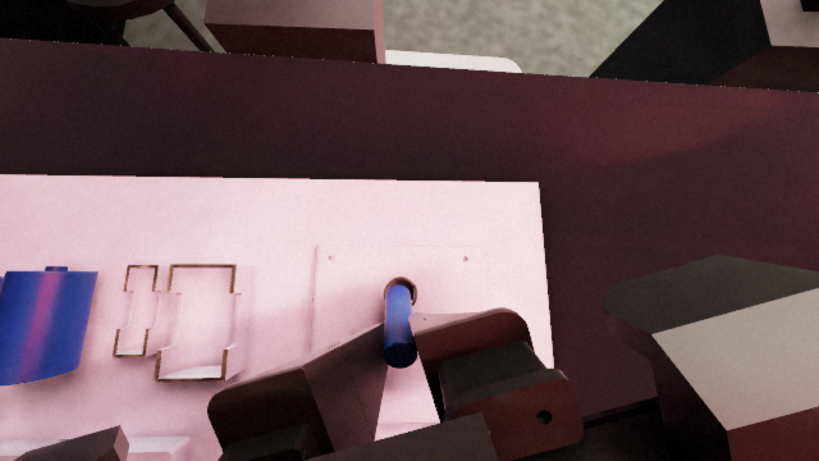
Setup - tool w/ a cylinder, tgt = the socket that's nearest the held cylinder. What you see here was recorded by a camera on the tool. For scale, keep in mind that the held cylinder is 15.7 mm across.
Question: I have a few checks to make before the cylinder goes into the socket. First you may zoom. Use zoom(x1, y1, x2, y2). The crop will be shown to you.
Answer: zoom(320, 230, 460, 370)
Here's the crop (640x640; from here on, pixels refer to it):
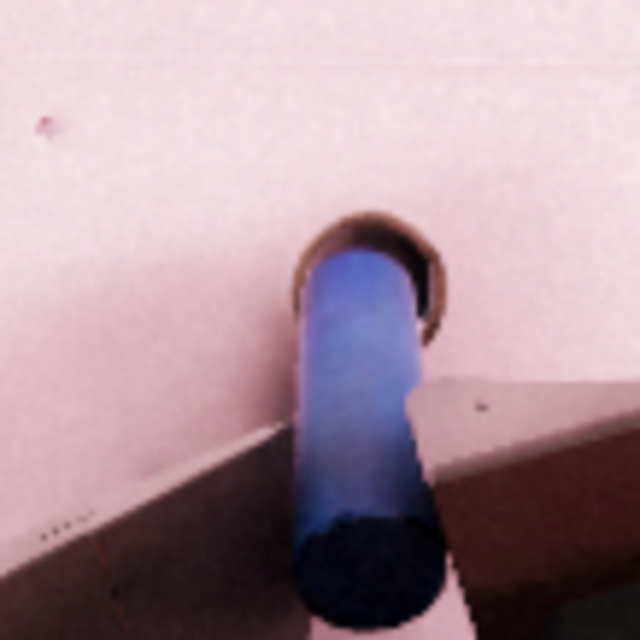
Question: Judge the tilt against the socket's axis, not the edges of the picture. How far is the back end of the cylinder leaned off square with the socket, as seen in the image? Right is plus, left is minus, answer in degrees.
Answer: 2°
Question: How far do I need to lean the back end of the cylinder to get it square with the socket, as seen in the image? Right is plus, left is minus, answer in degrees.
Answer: -2°
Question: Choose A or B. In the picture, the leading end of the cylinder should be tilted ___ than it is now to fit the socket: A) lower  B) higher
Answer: A
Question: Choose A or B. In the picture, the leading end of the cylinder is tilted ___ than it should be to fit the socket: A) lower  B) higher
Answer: B
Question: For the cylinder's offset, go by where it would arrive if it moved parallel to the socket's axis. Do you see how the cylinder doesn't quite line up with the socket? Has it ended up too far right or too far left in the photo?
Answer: It's ended up too far left.
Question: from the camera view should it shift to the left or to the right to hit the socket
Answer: to the right
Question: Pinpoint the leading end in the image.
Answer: [357, 296]
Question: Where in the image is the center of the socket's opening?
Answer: [369, 290]
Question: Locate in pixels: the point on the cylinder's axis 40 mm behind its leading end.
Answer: [368, 507]
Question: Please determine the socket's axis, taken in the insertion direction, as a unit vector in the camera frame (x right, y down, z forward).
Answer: [-0.04, 0.16, 0.99]
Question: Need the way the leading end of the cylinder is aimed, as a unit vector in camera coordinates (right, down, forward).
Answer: [-0.07, -0.32, 0.94]
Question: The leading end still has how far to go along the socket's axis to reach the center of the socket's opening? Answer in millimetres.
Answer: Can't tell exactly from nearly end-on: roughly 3 to 21 mm. A look from the side would help.
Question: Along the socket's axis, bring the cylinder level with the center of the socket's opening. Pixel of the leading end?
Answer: [357, 293]
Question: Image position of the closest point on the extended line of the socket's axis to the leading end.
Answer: [369, 293]
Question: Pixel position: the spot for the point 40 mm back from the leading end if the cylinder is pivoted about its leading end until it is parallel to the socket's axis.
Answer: [357, 331]
